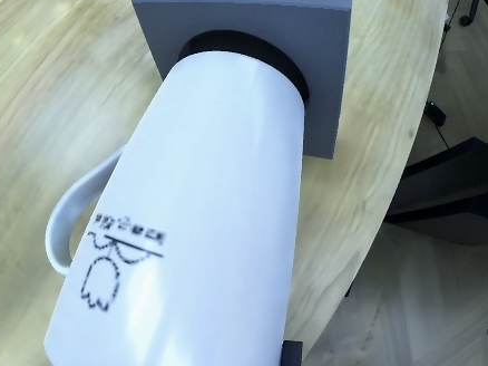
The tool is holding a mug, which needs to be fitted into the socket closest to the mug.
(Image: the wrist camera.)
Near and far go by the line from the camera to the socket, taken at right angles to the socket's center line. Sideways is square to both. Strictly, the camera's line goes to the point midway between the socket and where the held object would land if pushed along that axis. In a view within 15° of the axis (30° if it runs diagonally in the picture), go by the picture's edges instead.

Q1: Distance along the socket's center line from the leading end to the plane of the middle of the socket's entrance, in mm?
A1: 7.0 mm
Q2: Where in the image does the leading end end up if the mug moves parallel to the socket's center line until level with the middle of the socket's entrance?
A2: [240, 88]
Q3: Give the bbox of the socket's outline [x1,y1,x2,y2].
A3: [177, 29, 309, 133]
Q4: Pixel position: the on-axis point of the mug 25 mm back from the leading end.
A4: [221, 142]
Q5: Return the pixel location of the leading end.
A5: [235, 98]
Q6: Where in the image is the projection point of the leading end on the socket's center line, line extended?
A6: [235, 98]
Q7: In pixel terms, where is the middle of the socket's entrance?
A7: [239, 89]
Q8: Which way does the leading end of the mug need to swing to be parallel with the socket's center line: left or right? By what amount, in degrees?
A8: 7° right
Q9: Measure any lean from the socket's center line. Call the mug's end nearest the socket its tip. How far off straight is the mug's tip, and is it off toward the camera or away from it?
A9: 3°, toward the camera
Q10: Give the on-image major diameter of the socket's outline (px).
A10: 140
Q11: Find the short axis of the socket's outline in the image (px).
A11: 93
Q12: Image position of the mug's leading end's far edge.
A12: [220, 127]
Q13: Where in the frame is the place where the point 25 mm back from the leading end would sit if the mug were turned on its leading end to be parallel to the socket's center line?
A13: [215, 138]
